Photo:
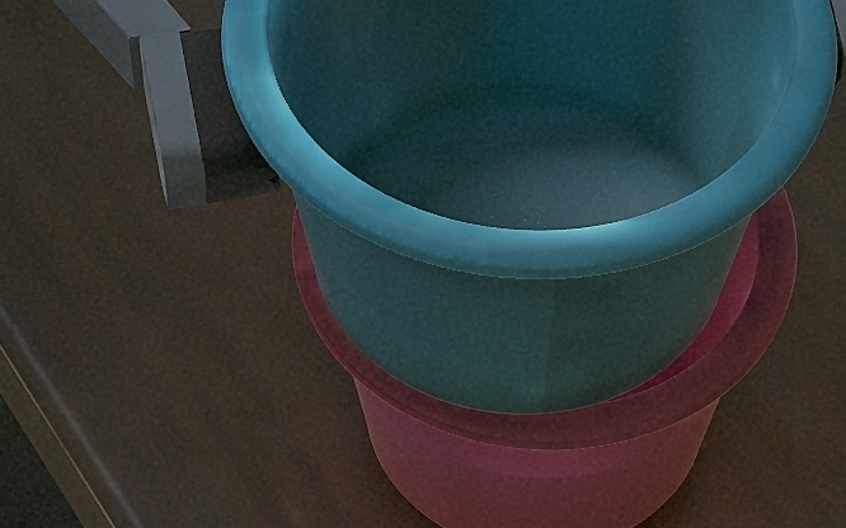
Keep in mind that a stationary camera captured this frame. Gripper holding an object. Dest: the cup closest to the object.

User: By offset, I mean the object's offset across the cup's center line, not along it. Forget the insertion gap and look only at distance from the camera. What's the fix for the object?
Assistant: Move it away from the camera.

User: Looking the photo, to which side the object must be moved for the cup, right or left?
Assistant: Right

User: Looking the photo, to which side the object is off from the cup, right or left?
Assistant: Left
